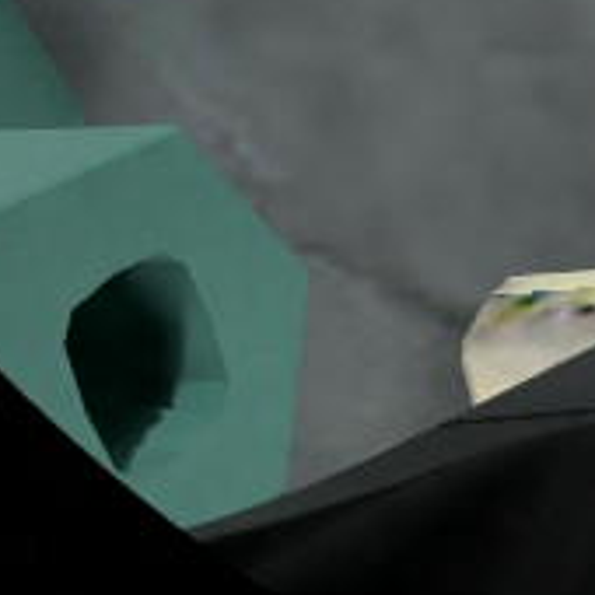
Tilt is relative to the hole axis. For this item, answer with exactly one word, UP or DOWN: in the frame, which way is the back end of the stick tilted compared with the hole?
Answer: UP

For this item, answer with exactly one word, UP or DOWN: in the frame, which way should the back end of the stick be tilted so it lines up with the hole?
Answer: DOWN

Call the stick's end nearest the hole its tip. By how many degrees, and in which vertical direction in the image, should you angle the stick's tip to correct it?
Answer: 6° up

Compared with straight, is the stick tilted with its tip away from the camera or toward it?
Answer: It's tilted with its tip toward the camera.

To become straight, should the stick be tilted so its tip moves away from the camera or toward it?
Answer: It should be tilted so its tip moves away from the camera.

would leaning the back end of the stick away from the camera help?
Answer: no

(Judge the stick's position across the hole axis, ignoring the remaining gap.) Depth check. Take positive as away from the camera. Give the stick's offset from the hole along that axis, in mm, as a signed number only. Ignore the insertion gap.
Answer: +8

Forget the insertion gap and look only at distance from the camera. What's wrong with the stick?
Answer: Too far from the camera.

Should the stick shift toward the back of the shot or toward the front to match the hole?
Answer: Toward the front

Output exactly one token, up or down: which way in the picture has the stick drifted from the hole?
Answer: up

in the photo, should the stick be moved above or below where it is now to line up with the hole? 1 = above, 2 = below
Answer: 2
